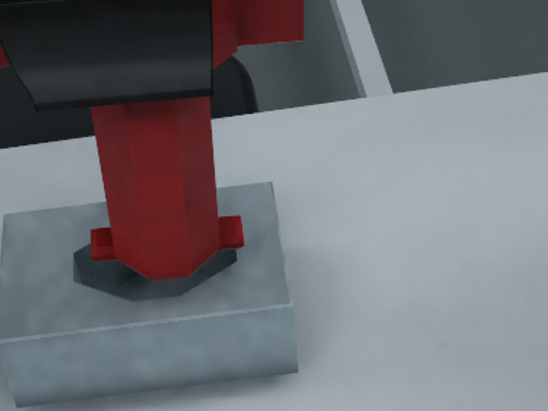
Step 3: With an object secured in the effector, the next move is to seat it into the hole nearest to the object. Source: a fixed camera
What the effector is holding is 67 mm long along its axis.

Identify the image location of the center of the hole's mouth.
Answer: (154, 257)
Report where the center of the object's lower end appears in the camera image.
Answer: (167, 245)
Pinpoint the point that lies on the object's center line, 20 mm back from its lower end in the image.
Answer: (158, 170)
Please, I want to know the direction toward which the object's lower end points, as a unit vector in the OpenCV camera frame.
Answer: [0.02, 0.66, 0.75]
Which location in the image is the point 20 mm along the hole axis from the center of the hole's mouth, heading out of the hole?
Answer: (140, 180)
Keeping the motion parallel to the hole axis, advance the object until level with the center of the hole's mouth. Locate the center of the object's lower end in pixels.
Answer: (170, 261)
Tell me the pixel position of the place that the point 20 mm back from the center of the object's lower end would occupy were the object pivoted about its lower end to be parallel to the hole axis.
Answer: (154, 166)
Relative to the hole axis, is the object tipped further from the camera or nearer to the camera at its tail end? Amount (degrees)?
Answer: nearer, 3.6 degrees
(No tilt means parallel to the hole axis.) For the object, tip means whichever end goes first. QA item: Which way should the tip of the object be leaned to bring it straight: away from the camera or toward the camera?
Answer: The tip should be leaned 3.6° toward the camera.
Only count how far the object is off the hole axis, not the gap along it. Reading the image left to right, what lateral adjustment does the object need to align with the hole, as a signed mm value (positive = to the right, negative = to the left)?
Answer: -3 mm
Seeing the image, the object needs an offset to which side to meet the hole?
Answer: The left
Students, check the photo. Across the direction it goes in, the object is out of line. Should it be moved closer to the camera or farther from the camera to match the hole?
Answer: Farther
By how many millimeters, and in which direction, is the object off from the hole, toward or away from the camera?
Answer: 2 mm toward the camera
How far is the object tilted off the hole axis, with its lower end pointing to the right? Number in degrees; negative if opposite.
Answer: -2.1
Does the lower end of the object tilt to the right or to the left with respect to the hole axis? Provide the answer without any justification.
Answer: left
